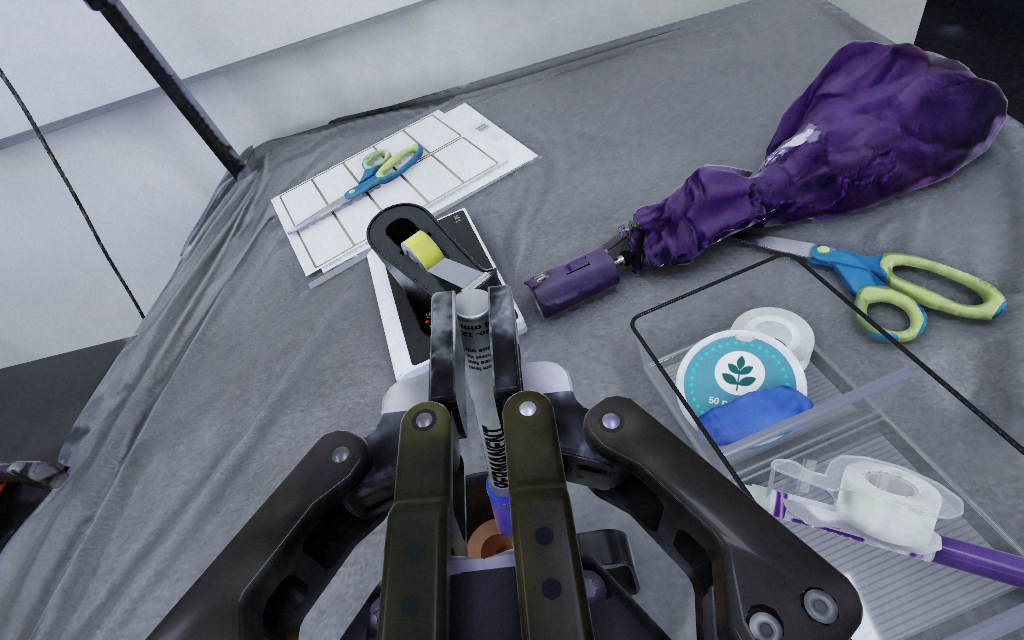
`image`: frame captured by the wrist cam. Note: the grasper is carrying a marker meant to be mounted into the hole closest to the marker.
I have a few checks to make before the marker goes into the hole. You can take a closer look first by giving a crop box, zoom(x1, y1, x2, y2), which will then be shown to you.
zoom(420, 440, 590, 610)
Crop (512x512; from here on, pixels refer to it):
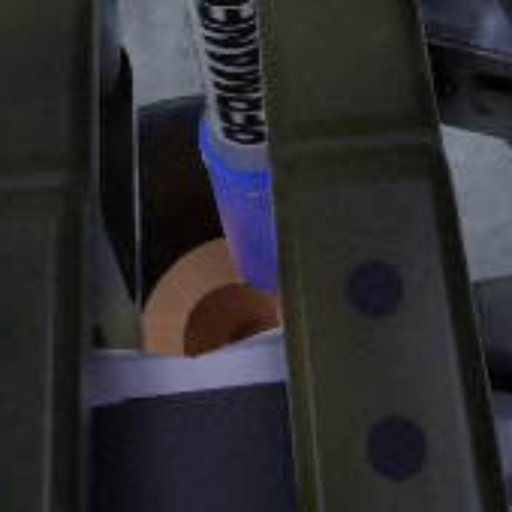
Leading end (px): (274, 248)
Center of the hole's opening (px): (231, 335)
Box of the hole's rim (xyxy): [182, 283, 280, 389]
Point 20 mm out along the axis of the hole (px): (198, 297)
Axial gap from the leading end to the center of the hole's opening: 3 mm
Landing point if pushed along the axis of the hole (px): (279, 254)

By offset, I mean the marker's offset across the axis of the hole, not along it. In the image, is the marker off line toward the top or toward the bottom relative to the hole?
Toward the top

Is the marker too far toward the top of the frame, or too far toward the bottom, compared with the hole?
Too far toward the top

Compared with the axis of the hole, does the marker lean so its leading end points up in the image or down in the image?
Down

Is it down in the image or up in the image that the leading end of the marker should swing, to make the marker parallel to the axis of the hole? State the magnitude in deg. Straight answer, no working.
Up, 2°

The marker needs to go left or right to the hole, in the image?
Left

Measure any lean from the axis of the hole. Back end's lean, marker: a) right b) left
a

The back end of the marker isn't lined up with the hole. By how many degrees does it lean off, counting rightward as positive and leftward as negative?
+11°
